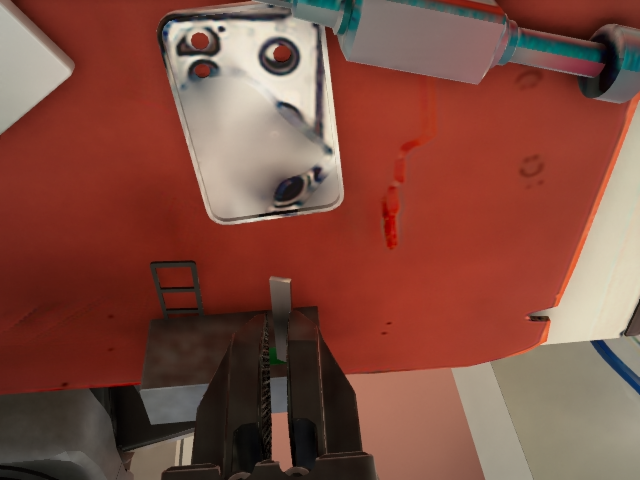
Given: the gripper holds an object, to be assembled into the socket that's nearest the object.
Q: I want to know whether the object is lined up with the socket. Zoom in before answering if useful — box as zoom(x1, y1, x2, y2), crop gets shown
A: zoom(190, 290, 320, 420)
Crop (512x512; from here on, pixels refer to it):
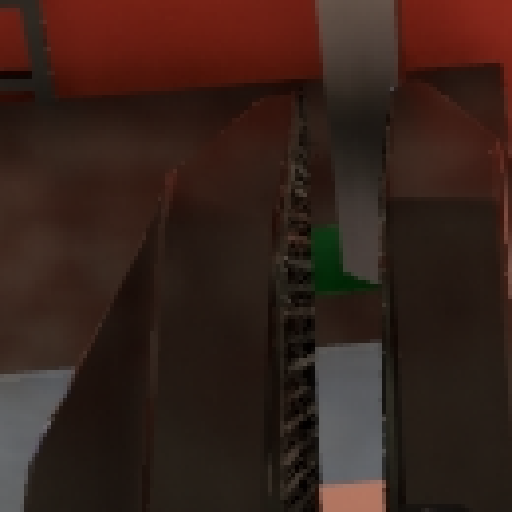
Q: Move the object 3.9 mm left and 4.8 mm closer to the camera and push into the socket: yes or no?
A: No. That move goes the wrong way. Swing the object's tail end 9° closer to the camera, pivoting on its leading end. Turn it 16° counterclockwise, as seen from its tail end. Move the object 3.9 mm left and 4.8 mm farther from the camera. Then slide it straight in.
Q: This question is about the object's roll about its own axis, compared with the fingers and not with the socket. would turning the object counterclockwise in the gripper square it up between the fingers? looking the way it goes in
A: yes
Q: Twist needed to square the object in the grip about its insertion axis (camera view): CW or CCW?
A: CCW
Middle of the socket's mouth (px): x=330, y=260
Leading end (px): x=382, y=283
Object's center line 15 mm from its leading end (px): x=373, y=133
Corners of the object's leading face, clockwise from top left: x=357, y=272, x=414, y=278, x=408, y=295, x=351, y=288
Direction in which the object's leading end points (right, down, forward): [0.02, 0.85, 0.52]
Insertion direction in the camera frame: [0.02, 0.75, 0.66]
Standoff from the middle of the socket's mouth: 2.5 mm
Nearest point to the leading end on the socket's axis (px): x=328, y=240
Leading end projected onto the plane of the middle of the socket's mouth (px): x=384, y=303
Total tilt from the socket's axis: 9°
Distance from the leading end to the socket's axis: 6.2 mm
